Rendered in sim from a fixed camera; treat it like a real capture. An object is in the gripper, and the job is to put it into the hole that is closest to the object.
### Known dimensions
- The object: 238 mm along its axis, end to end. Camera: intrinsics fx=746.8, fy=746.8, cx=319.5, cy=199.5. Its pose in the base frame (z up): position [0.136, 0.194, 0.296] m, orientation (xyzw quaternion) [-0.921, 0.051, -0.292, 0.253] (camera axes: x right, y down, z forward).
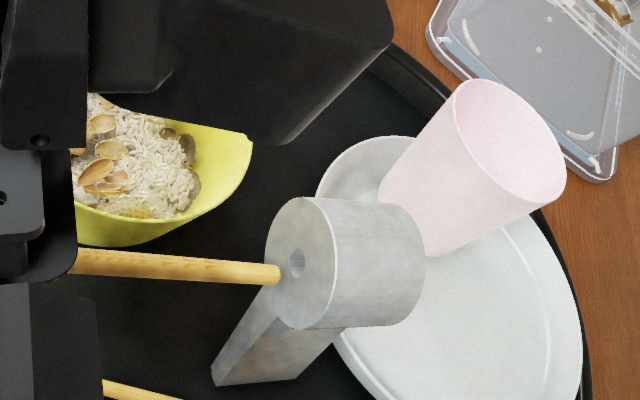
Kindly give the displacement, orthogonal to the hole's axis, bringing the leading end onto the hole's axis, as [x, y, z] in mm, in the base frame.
[0.0, 5.0, -0.3]

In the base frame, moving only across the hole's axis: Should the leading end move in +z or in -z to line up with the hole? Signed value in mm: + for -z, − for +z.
0.3

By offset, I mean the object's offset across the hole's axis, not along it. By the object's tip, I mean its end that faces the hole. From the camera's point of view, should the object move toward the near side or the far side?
Toward the far side.

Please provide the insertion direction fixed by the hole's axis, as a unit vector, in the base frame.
[1.00, 0.00, 0.00]

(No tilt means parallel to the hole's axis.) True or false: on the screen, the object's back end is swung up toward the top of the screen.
True

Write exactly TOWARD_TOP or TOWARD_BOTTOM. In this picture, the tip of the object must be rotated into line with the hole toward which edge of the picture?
TOWARD_TOP

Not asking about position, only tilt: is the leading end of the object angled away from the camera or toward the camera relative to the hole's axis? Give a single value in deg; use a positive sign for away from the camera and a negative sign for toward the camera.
5

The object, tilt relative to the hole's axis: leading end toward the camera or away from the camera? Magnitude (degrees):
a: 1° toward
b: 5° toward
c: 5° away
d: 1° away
c
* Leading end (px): (276, 275)
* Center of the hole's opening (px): (297, 263)
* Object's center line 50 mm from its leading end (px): (147, 265)
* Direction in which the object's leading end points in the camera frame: [0.77, 0.12, 0.62]
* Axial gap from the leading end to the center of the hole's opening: 10.4 mm
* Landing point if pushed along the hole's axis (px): (300, 275)
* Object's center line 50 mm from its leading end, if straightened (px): (141, 275)
